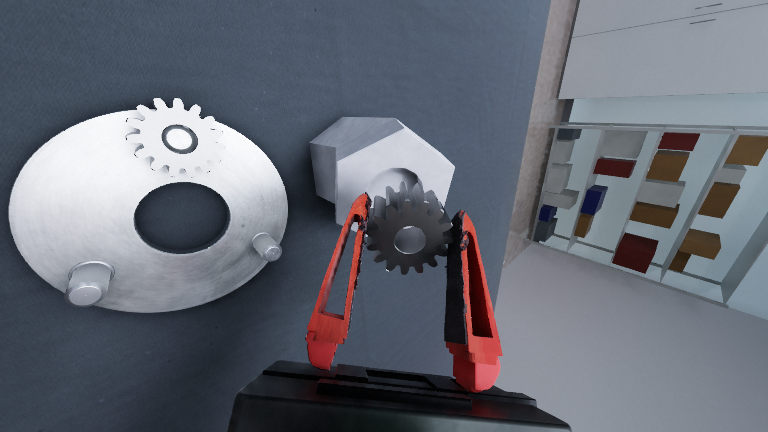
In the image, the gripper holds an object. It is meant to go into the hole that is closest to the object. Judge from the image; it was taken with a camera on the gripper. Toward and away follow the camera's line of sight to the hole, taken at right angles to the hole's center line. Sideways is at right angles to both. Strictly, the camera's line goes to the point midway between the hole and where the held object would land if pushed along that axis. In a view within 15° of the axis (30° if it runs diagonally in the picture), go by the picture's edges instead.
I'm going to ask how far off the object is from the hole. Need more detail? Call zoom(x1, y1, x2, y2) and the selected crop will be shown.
zoom(290, 70, 500, 280)
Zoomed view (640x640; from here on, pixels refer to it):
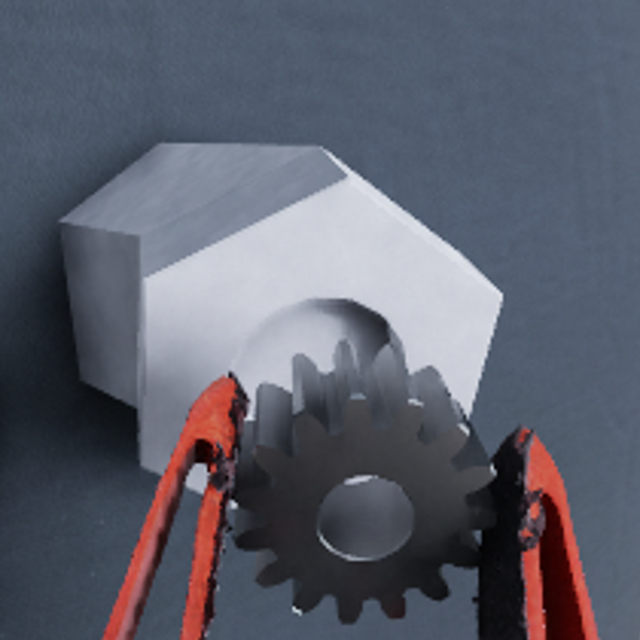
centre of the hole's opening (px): [318, 383]
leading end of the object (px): [351, 446]
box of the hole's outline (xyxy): [227, 297, 406, 459]
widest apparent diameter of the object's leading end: 227 px
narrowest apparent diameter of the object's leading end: 200 px
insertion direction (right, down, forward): [-0.18, -0.55, 0.82]
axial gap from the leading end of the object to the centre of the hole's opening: 45 mm
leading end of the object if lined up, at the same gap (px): [367, 494]
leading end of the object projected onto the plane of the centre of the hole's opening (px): [304, 341]
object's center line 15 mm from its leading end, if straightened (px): [373, 495]
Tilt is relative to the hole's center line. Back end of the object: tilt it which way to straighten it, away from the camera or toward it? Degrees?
Away from the camera, 10°
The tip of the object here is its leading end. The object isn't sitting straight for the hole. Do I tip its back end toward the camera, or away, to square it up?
Away
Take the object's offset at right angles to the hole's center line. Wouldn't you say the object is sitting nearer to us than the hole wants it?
Yes
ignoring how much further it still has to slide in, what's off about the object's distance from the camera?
it's too close
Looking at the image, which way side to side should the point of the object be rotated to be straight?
Left
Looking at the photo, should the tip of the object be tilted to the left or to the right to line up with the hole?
To the left.
